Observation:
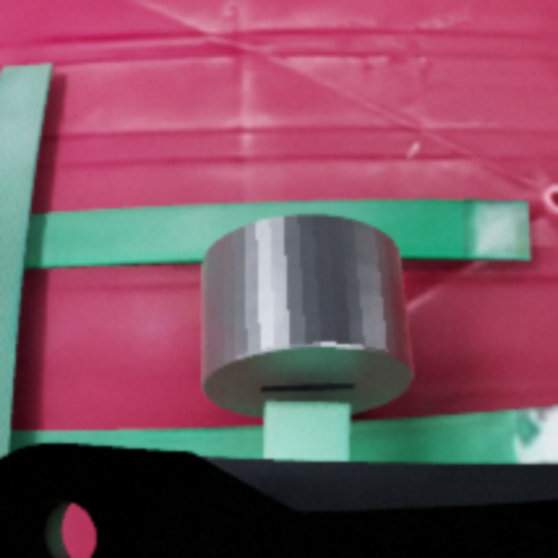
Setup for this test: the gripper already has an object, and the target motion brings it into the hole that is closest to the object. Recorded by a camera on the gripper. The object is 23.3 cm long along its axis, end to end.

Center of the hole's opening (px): (308, 387)
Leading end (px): (307, 402)
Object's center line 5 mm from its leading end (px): (307, 428)
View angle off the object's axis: 71 degrees
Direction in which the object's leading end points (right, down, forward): [0.03, -0.90, 0.44]
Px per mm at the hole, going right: 5.1
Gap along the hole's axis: 5 mm
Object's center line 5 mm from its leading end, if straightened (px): (309, 428)
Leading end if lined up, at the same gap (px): (309, 409)
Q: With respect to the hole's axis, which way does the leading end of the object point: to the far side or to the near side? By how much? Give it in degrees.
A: 0 degrees
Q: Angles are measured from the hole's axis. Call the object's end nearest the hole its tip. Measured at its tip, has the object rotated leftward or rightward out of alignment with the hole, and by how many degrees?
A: Rightward, 4°
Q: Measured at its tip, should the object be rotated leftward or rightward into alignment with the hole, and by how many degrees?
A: Leftward, 4°
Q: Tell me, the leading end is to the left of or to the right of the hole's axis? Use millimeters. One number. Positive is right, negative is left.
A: 0
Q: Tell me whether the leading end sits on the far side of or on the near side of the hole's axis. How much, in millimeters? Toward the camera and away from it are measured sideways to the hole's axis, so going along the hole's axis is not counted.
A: Near side, 4 mm
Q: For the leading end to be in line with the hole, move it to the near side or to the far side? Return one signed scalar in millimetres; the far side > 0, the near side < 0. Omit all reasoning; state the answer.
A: 4
